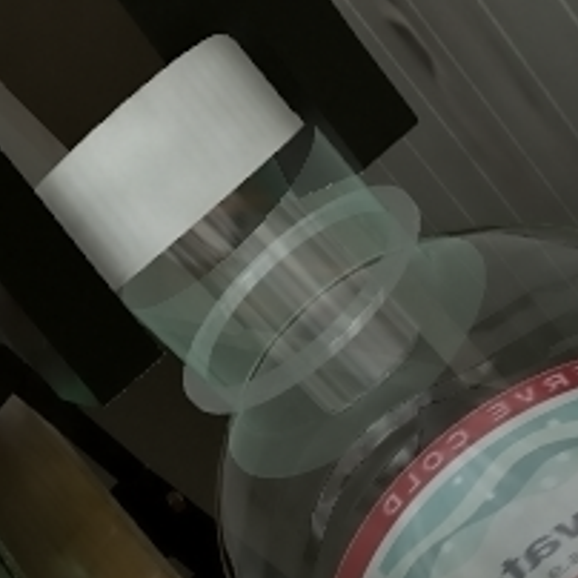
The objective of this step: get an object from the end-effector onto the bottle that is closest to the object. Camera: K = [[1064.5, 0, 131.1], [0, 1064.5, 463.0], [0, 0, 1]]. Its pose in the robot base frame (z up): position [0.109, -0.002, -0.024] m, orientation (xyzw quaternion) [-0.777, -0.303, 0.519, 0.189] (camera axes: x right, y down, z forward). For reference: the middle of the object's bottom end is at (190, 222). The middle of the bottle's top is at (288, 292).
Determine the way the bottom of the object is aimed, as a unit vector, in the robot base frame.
[0.24, -0.12, -0.96]
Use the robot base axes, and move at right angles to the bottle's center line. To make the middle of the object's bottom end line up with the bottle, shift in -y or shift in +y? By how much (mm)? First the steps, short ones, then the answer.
Move right ≈ 2.2 mm, along [0.20, 0.98, 0.00]
Move away from the camera ≈ -2.5 mm, along [-0.98, 0.20, 0.00]
y: 2.2 × 0.98 + -2.5 × 0.2 = 1.7 mm
Answer: +y, 1.7 mm
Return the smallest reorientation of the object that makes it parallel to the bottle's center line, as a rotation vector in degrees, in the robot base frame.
[7, 14, 0]
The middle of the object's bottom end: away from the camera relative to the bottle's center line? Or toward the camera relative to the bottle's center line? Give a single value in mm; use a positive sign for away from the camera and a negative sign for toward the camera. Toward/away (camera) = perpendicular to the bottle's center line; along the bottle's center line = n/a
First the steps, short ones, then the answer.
Bottom at (190, 222), bottle at (288, 292)
Gap along the axis ≈ 11.3 mm
Pushed straight on, it lands at (265, 300)
Its miss has a component of 9.7 px away from the camera
Scale that way ≈ 3.85 px/mm
Offset = 9.7 / 3.85 = 2.5 mm
Answer: 2.5
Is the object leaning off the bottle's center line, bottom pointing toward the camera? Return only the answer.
Yes
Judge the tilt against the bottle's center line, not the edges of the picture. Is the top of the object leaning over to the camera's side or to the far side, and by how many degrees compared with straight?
To the far side, 15 degrees.
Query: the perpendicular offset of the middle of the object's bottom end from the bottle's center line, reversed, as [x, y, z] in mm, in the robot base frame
[2.9, 1.6, 0.0]
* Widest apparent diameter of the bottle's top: 298 px
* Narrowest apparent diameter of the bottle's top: 113 px
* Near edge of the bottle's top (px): (334, 337)
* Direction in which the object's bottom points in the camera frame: [0.65, 0.74, 0.16]
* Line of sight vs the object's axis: 88°
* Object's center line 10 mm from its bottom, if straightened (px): (117, 146)
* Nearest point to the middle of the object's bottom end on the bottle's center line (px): (211, 211)
